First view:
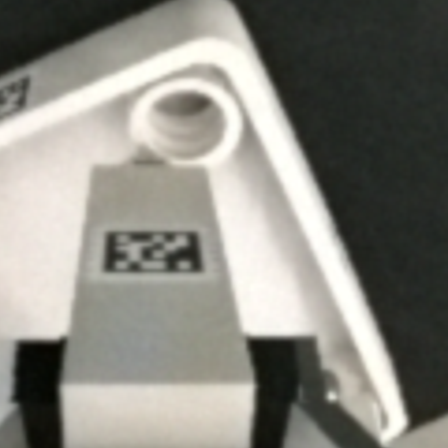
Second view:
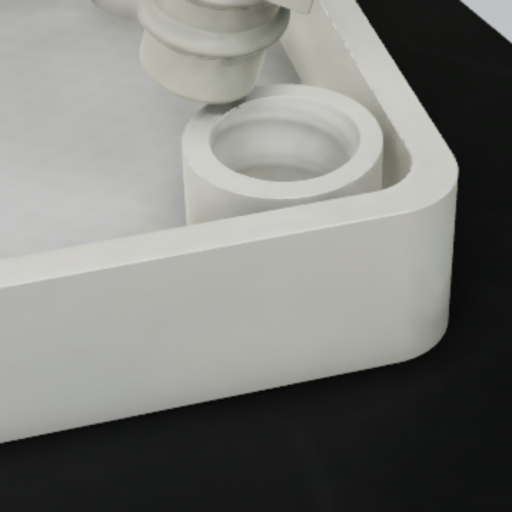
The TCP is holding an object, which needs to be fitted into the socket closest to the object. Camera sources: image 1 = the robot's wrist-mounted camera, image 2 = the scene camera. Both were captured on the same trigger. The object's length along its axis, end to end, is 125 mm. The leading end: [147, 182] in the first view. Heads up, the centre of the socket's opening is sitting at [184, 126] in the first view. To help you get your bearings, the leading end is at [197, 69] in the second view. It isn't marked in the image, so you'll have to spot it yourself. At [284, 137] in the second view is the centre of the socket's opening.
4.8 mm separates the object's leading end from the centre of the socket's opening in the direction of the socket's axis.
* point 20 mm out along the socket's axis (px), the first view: [188, 167]
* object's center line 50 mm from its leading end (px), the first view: [150, 257]
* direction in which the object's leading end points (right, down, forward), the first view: [-0.01, -0.40, 0.92]
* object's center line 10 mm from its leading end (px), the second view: [210, 20]
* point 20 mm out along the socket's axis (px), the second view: [282, 30]
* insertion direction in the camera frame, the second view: [0.03, 0.77, 0.64]
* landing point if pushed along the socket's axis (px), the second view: [198, 93]
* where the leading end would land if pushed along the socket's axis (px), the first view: [147, 173]
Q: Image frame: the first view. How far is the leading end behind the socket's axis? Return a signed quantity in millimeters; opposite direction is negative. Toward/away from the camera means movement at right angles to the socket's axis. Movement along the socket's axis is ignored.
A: 16.2
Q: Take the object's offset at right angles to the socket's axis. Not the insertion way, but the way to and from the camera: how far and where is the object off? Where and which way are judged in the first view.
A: 16.2 mm too far from the camera
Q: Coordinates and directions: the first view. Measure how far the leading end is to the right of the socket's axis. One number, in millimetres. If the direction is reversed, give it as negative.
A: -11.6
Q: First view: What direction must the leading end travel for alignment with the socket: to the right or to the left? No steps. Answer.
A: right
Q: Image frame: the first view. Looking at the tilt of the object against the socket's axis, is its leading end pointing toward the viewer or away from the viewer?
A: away
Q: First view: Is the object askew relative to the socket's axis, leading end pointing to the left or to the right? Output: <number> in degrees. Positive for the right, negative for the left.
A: -0.9
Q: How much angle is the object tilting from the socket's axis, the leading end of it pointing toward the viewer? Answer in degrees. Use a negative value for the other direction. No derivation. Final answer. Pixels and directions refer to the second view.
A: -3.7
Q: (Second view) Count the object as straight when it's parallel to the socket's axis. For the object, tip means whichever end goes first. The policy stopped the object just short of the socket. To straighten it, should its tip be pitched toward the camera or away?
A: Its tip should be pitched toward the camera.
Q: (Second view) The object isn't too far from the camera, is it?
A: Yes, it is.
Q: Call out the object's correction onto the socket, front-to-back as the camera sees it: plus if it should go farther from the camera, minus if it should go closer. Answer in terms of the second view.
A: -14.1 mm
